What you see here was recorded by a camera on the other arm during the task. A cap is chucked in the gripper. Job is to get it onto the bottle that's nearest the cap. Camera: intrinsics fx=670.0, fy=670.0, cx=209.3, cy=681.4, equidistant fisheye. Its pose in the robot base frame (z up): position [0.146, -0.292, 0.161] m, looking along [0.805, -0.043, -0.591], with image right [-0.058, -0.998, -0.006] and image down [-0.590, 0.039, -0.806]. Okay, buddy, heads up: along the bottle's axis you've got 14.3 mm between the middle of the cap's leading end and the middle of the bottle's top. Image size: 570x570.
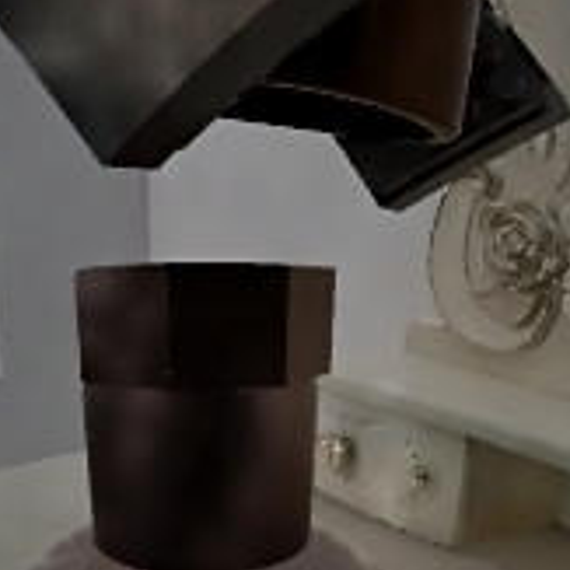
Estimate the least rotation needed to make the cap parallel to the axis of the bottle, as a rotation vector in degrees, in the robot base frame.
[-6, 6, 0]
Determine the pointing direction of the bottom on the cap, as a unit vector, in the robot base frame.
[0.10, 0.11, -0.99]
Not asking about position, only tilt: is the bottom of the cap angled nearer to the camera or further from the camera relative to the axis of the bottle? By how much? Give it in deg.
further, 5°
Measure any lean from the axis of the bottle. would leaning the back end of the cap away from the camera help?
yes
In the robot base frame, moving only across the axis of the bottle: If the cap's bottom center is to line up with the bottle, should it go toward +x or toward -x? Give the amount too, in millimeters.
Hard to tell from this view: somewhere between 12.0 mm -x and 17.0 mm +x. I'd look again from closer, or from another side.
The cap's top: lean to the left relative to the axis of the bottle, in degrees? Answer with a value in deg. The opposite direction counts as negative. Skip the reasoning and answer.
-7
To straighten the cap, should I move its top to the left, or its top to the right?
Top to the left
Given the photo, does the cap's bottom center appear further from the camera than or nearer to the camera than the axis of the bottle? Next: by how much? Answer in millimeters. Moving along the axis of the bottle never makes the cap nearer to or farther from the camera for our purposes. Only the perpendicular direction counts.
Can't tell exactly from this view: somewhere between 19.0 mm nearer and 3.0 mm further. A closer look or another angle would help.
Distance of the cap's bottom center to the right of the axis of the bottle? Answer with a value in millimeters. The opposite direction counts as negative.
7.3
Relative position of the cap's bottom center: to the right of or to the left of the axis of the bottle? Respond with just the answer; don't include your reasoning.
right
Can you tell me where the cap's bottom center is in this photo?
(284, 110)
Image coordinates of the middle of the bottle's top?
(199, 262)
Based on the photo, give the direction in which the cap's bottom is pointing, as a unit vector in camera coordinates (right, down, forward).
[-0.11, 0.75, 0.66]
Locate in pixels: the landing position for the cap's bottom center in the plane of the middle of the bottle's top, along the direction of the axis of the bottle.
(282, 263)
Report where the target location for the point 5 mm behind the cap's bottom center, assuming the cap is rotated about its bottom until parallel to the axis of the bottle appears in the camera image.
(284, 60)
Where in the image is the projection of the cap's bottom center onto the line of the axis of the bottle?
(197, 112)
